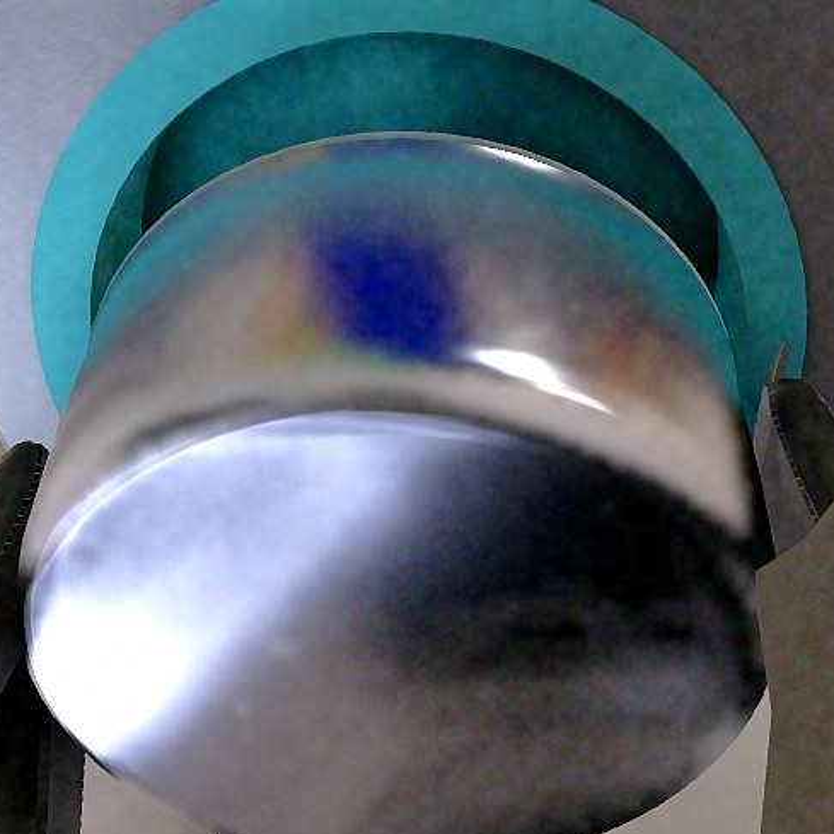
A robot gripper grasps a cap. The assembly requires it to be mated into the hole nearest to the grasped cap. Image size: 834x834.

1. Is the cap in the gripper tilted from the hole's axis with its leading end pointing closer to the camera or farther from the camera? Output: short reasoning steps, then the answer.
Leading end at (414, 422)
30 mm back along its center line: (404, 627)
If it were straight, that would be at (392, 604)
The difference has a component of 22.9 px farther from the camera
At about 8.0 px/mm, that's 22.9 / 8.0 = 2.9 mm
Its rear end leans asin(2.9 / 30) = 6° that way, so its leading end points closer to the camera
So: closer

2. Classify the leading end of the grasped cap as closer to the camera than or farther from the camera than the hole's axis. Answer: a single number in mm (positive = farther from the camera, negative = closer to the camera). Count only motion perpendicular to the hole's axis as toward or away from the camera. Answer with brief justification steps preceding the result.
Leading end at (414, 422), hole at (418, 368)
Gap along the axis ≈ 5.0 mm
Pushed straight in, it lands at (417, 398)
Its miss has a component of 29.8 px farther from the camera
Scale that way ≈ 7.48 px/mm
Offset = 29.8 / 7.48 = 4.0 mm
So: 4.0

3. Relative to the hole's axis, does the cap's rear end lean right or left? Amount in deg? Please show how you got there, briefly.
Leading end at (414, 422)
30 mm back along its center line: (404, 627)
If it were straight, that would be at (392, 604)
The difference has a component of 14.6 px right
At about 10.92 px/mm, that's 14.6 / 10.92 = 1.3 mm
Its rear end leans asin(1.3 / 30) = 2° that way, so its leading end points left
So: 2° right
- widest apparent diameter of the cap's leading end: 636 px
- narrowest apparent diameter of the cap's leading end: 500 px
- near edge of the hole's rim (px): (459, 35)
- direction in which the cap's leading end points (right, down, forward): [-0.01, -0.68, 0.74]
